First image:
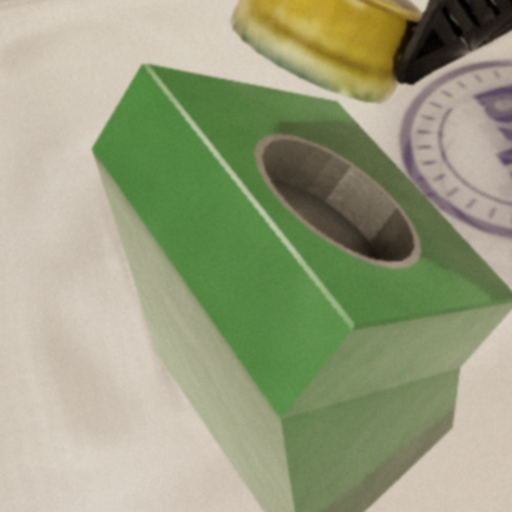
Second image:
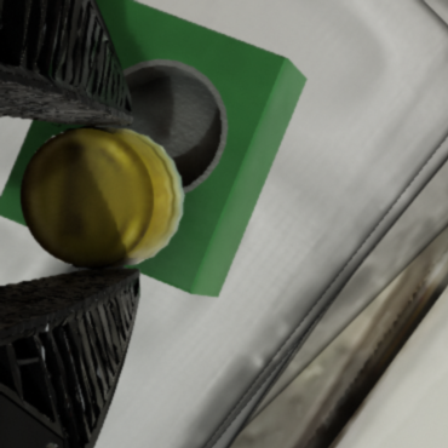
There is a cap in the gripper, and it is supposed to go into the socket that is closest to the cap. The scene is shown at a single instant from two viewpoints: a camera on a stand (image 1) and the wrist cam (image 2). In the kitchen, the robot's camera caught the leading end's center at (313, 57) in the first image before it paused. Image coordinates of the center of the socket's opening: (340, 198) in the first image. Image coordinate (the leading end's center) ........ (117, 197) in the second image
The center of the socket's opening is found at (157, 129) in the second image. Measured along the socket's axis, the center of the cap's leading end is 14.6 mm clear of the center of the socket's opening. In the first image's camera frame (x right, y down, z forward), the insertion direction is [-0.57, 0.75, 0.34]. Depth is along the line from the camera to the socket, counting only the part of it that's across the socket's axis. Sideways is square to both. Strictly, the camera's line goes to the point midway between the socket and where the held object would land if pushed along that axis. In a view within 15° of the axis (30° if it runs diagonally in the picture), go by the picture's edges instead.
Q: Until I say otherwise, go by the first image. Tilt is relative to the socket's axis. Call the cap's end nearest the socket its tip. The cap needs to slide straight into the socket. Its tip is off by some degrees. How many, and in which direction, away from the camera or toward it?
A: 2 degrees, toward the camera.
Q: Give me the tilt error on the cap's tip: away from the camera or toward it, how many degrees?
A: Toward the camera, 2°
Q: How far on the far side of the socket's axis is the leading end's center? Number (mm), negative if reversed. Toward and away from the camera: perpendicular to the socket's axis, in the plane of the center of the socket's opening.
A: 6
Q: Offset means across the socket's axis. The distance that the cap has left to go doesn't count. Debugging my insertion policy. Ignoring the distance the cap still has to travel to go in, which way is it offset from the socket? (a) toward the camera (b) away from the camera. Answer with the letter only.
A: b
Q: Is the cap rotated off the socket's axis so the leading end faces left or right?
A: right
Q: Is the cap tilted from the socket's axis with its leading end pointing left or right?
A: right
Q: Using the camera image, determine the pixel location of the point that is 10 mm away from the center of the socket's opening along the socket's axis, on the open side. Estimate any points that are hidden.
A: (375, 150)
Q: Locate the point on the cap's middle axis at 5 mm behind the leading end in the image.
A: (326, 29)
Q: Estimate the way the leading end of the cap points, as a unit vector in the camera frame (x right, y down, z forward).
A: [-0.45, 0.83, 0.33]
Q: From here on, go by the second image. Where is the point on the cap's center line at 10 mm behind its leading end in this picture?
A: (95, 197)
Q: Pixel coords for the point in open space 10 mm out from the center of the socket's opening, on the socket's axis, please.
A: (139, 119)
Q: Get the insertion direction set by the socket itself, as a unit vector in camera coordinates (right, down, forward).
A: [0.08, 0.08, 0.99]
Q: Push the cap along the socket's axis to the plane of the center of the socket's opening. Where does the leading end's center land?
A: (146, 207)
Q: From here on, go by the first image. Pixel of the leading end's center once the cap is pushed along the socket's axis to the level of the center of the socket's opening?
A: (265, 128)
